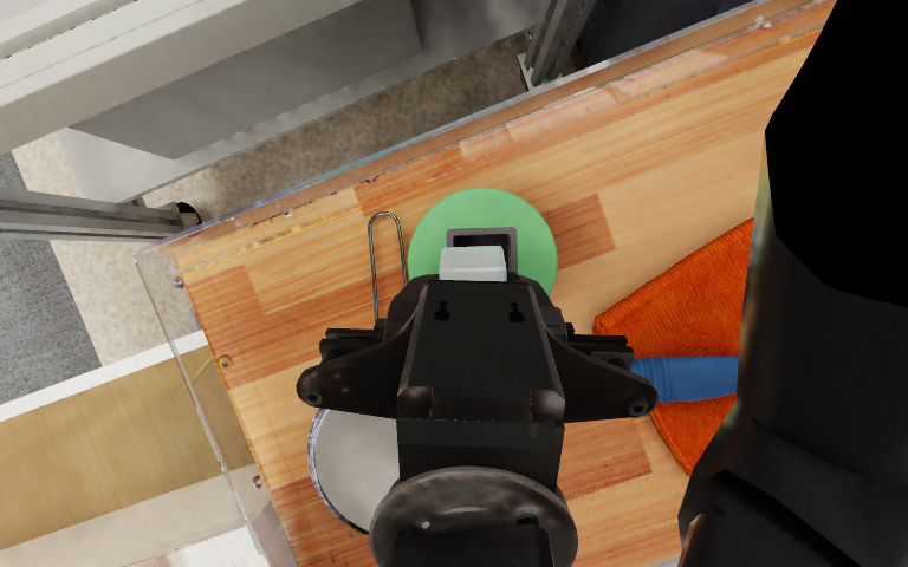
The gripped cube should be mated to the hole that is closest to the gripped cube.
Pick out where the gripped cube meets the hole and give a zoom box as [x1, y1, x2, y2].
[420, 200, 540, 320]
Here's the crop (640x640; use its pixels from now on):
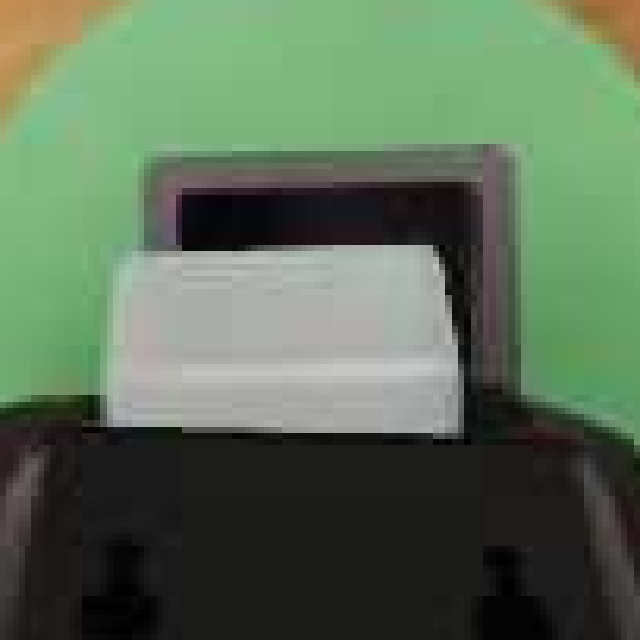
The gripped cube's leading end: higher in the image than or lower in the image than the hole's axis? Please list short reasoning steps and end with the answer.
Leading end at (281, 389), hole at (331, 337)
Gap along the axis ≈ 16.9 mm
Pushed straight in, it lands at (280, 380)
Its miss has a component of 42.9 px down in the image
Scale that way ≈ 11.61 px/mm
Offset = 42.9 / 11.61 = 3.7 mm
Answer: Lower
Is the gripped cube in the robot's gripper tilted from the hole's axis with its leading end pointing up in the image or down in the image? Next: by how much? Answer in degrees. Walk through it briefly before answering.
Leading end at (281, 389)
10 mm back along its center line: (282, 444)
If it were straight, that would be at (283, 395)
The difference has a component of 49.6 px down in the image
At about 13.29 px/mm, that's 49.6 / 13.29 = 3.7 mm
Its back end leans asin(3.7 / 10) = 22° that way, so its leading end points up in the image
Answer: Up, 22°
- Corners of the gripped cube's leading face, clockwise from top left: (114, 248), (439, 236), (441, 523), (134, 533)
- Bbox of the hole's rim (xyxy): [174, 179, 488, 493]
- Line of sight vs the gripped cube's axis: 25°
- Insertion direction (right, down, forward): [0.03, -0.07, 1.00]
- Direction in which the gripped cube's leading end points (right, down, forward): [0.03, -0.44, 0.90]
